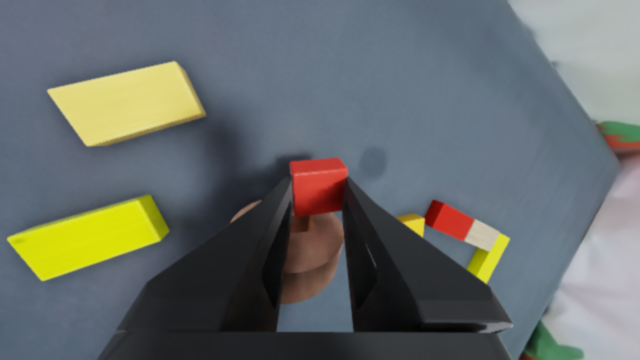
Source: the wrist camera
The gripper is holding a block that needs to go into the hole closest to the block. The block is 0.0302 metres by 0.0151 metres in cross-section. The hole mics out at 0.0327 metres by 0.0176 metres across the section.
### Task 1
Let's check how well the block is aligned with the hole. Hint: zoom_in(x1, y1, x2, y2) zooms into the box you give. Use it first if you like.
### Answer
zoom_in(210, 110, 400, 300)
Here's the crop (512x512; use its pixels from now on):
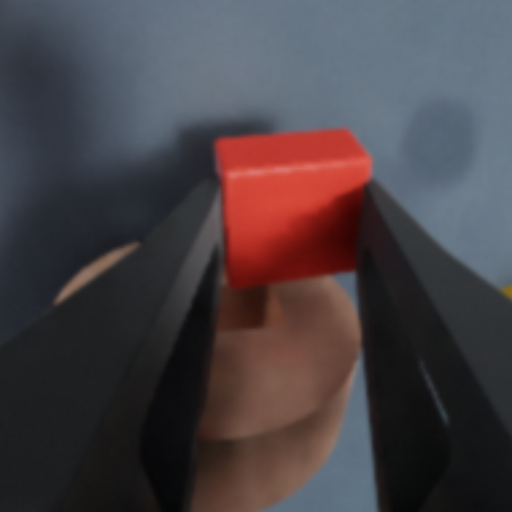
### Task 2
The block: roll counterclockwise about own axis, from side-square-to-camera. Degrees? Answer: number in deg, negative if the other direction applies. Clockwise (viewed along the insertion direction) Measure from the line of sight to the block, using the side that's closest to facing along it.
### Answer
+15
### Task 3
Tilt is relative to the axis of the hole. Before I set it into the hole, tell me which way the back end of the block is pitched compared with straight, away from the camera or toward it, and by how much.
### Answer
Toward the camera by 7°
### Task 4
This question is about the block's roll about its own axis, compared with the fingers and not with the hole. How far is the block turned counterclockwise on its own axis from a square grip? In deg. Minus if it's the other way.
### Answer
+14
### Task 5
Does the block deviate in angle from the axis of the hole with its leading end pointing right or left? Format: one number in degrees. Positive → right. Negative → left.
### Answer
+6
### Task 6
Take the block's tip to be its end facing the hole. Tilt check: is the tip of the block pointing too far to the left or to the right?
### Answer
right
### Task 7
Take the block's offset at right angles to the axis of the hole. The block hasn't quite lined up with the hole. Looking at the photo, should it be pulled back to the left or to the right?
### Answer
It should be pulled back to the left.
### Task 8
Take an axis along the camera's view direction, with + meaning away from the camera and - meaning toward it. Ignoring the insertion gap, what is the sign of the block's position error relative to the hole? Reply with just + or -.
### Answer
+
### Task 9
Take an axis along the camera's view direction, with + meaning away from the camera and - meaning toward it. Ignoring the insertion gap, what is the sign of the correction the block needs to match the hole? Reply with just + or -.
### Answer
-
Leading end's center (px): [288, 261]
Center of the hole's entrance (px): [213, 307]
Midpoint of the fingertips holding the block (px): [292, 197]
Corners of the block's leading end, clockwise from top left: [220, 249], [338, 234], [359, 273], [229, 292]
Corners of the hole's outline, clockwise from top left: [141, 290], [269, 281], [287, 325], [144, 339]
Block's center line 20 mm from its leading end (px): [290, 189]
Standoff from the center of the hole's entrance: 14.1 mm
